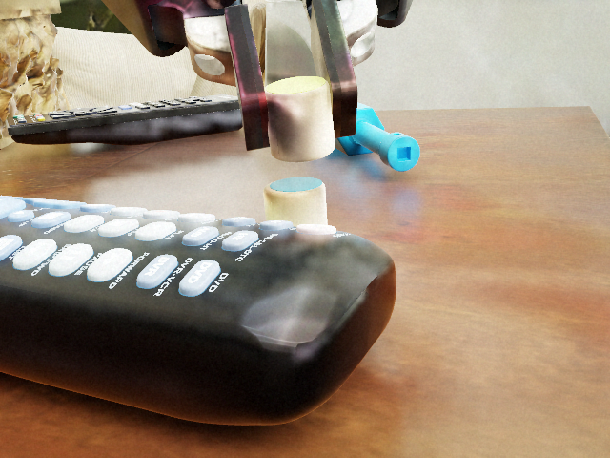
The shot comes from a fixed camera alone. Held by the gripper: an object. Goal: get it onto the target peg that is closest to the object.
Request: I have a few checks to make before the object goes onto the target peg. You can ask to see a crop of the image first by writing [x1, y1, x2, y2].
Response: [230, 30, 410, 210]
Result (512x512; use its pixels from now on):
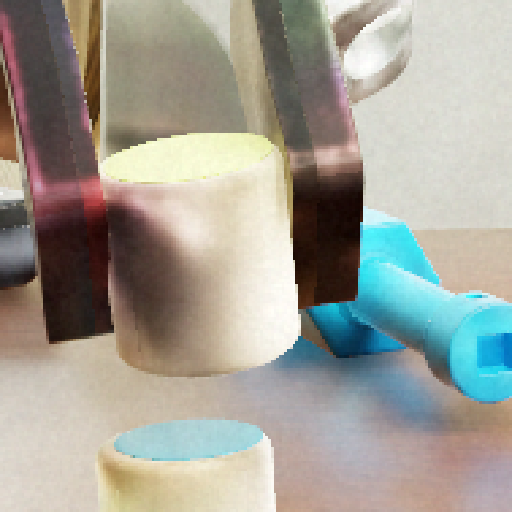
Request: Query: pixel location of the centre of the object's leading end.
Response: (208, 345)
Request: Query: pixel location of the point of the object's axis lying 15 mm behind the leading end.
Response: (192, 201)
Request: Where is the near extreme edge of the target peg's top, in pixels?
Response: (182, 463)
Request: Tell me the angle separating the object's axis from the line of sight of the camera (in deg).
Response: 69°
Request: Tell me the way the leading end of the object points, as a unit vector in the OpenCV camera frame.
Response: [0.11, 0.88, 0.46]
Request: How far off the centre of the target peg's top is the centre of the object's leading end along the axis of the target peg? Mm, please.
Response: 9.8 mm
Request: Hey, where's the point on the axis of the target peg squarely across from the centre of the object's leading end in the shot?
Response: (175, 345)
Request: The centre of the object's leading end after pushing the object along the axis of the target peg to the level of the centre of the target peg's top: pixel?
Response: (215, 440)
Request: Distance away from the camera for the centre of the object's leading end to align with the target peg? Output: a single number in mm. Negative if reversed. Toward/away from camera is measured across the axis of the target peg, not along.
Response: 1.1
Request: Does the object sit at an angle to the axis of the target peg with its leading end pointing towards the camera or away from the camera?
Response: away
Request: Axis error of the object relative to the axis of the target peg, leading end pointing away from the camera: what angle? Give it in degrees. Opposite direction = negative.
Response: 9
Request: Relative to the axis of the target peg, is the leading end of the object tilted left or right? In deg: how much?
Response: right, 3°
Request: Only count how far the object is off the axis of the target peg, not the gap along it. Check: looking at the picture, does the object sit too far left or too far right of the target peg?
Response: Too far right
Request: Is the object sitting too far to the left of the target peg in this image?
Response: No
